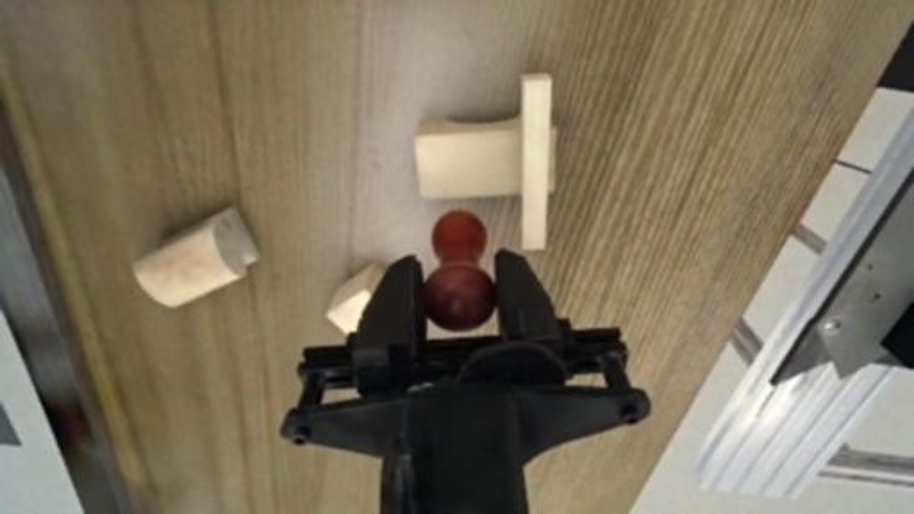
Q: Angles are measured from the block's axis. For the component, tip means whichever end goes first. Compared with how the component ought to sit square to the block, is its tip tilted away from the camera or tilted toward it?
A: Toward it
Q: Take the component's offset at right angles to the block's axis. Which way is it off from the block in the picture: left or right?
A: Left
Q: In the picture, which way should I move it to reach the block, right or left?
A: right
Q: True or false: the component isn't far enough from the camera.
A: False
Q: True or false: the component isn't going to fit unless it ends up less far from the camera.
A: True
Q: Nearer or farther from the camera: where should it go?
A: nearer
